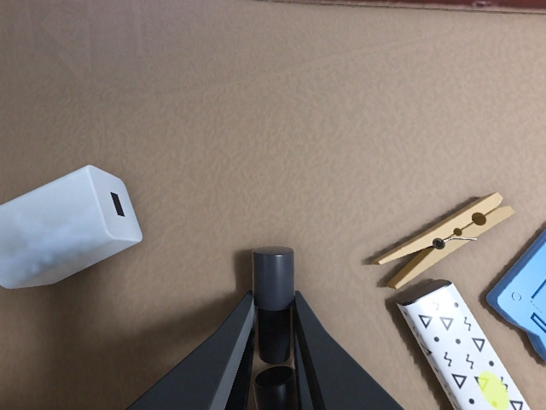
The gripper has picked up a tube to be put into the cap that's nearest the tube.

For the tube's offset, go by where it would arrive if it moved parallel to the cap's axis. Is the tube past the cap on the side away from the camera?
Yes
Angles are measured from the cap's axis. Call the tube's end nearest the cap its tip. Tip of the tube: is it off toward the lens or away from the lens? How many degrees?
Away from the lens, 15.3°
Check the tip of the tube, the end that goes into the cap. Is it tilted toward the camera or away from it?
Away from it
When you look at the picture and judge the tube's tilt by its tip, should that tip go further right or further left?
The tip should go further right.
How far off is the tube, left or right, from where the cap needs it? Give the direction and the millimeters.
2 mm right
